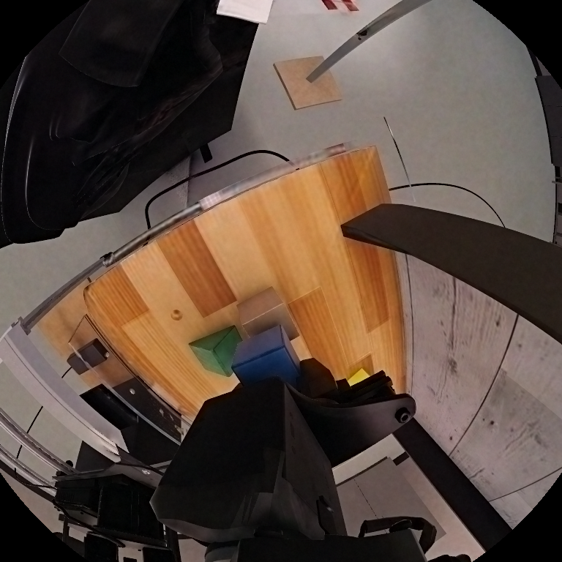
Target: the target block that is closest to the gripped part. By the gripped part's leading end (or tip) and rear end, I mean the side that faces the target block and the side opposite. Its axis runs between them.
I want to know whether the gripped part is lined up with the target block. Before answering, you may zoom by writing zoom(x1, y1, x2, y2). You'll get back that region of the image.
zoom(160, 250, 340, 430)
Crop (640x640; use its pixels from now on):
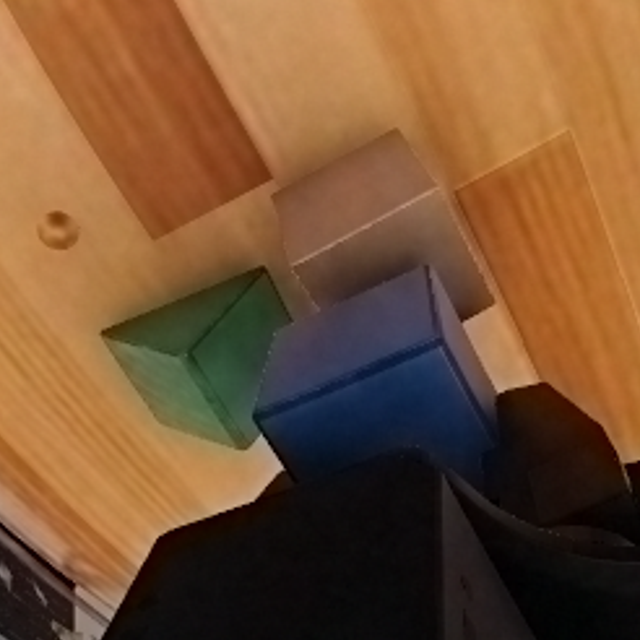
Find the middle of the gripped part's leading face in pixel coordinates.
[428, 435]
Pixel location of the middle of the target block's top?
[399, 288]
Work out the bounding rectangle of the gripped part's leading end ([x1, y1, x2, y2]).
[272, 259, 565, 575]
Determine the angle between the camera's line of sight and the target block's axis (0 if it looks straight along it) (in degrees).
36°
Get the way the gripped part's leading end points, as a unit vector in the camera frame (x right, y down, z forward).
[-0.05, -0.17, 0.98]
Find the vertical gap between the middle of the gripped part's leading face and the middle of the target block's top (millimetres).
18.3 mm
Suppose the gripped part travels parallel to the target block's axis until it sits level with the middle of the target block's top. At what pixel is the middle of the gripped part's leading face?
[401, 373]
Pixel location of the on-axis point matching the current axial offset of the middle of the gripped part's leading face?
[428, 347]
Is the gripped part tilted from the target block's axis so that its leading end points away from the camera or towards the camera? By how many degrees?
away, 15°
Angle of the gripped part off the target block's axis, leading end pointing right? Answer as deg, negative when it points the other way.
+9
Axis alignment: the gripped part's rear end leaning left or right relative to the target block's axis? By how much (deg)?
left, 9°
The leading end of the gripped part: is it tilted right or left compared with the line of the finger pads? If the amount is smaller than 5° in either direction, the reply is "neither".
neither
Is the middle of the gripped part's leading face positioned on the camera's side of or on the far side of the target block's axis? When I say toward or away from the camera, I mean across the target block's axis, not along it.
far side
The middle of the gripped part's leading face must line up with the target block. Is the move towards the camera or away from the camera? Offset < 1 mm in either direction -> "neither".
towards
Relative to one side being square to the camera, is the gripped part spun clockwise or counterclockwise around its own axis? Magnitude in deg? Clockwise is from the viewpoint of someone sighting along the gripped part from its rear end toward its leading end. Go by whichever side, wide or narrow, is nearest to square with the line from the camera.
counterclockwise, 20°
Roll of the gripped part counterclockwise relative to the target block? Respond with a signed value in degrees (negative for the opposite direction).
-1
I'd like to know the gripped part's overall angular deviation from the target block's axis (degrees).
17°
